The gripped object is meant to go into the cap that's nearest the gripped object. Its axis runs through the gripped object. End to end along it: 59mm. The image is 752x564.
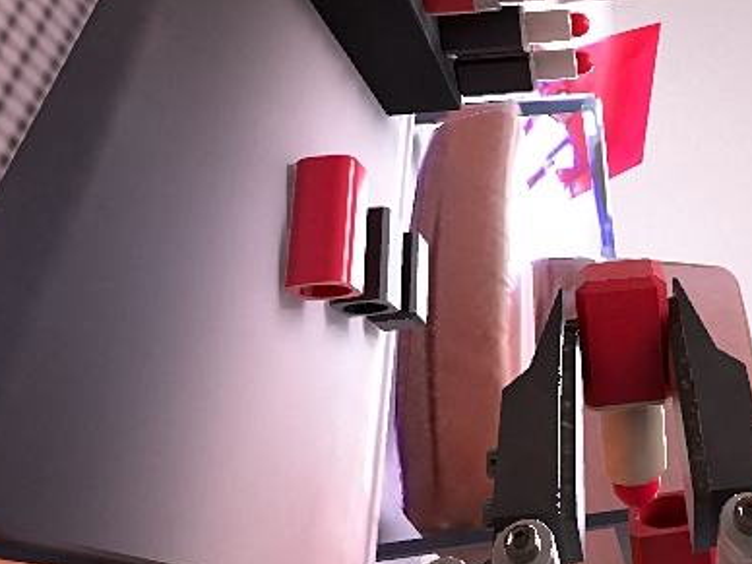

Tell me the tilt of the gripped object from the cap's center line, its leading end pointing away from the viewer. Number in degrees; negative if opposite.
7
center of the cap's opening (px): (670, 511)
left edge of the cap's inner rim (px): (636, 515)
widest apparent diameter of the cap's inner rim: 67 px
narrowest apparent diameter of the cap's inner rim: 33 px
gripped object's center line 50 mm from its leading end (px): (622, 306)
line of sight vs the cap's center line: 64°
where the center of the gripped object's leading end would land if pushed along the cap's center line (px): (639, 514)
